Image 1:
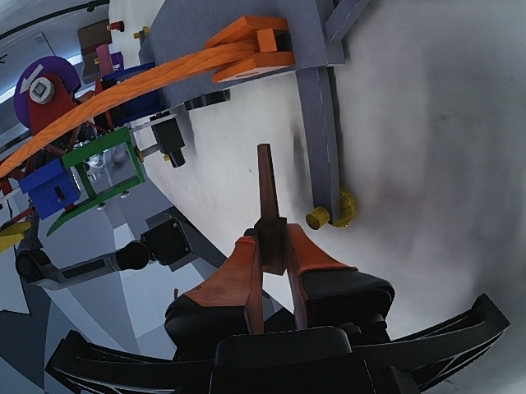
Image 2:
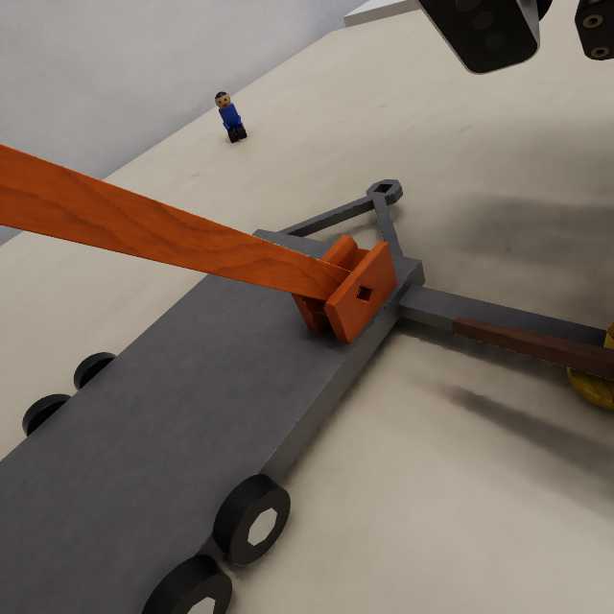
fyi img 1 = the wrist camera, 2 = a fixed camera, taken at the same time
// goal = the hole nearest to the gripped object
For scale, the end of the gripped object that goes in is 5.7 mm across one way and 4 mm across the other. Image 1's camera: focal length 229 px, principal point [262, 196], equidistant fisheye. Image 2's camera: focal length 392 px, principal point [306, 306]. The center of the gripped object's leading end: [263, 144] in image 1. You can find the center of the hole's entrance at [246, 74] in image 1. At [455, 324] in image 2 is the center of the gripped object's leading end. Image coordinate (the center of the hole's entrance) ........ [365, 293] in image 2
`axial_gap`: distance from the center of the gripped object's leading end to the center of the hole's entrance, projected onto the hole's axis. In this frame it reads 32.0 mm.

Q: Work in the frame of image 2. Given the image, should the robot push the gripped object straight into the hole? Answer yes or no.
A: No. Swing the gripped object's tail end 7 deg to the far side, pivoting on its leading end. Roll it 23 deg clockwise, as seen from its tail end. Shift the gripped object 2 mm toward the top of the picture and 1 mm to the near side. Then guide it straight in.
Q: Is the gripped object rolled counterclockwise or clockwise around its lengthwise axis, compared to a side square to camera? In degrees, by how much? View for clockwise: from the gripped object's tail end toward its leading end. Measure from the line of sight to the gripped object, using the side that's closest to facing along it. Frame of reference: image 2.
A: 22 deg counterclockwise
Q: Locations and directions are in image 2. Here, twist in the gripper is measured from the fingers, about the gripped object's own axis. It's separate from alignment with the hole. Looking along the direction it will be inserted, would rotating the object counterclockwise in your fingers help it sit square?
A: No
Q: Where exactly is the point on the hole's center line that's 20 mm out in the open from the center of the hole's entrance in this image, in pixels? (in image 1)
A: [256, 119]
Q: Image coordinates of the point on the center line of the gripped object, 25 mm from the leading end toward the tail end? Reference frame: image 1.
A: [268, 194]
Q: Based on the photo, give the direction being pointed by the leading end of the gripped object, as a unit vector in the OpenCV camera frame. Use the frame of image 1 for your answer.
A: [-0.09, -0.91, -0.41]
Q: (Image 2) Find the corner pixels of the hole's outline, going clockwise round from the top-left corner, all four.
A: [361, 284], [373, 288], [369, 302], [357, 298]
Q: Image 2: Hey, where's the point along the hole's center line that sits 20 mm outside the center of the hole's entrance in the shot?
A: [418, 308]
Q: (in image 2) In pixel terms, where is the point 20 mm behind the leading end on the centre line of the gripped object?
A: [528, 343]
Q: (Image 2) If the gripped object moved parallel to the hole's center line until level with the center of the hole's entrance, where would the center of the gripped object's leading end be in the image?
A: [365, 298]
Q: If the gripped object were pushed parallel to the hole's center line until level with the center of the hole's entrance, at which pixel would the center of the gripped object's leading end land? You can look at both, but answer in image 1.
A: [247, 74]
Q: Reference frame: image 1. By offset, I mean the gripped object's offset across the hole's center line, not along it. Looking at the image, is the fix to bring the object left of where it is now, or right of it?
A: The fix is to bring it left.
